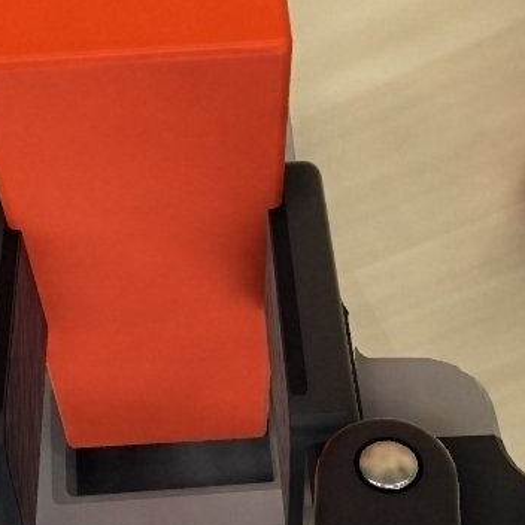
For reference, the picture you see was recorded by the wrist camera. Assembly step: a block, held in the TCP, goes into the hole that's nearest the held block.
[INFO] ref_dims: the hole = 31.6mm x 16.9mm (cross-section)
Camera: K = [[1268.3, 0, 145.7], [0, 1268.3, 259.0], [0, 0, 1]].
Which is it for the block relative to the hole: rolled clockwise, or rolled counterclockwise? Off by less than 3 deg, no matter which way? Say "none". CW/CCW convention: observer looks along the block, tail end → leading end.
none
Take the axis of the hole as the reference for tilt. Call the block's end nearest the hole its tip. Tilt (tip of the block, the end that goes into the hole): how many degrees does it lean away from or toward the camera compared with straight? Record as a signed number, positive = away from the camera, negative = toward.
-3°
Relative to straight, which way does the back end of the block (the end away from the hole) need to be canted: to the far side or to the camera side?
Camera side
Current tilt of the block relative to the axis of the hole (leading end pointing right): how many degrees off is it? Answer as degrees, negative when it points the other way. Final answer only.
-2
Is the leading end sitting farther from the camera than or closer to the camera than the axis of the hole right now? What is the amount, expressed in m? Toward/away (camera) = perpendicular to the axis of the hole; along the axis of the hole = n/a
Farther, 0.004 m
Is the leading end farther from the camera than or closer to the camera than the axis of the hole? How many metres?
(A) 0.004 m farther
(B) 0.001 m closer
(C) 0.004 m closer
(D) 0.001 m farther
A
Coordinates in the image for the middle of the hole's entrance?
x=168, y=435
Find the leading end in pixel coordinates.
x=165, y=399
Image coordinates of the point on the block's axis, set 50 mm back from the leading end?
x=147, y=220
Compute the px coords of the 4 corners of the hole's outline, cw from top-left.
x=63, y=391, x=267, y=375, x=278, y=481, x=66, y=497
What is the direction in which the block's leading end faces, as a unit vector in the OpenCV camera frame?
[0.05, 0.51, 0.86]
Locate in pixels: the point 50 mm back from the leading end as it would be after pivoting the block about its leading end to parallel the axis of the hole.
x=138, y=245
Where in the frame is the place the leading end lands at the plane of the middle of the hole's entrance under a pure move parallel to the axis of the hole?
x=166, y=409
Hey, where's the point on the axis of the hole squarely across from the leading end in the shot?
x=166, y=425
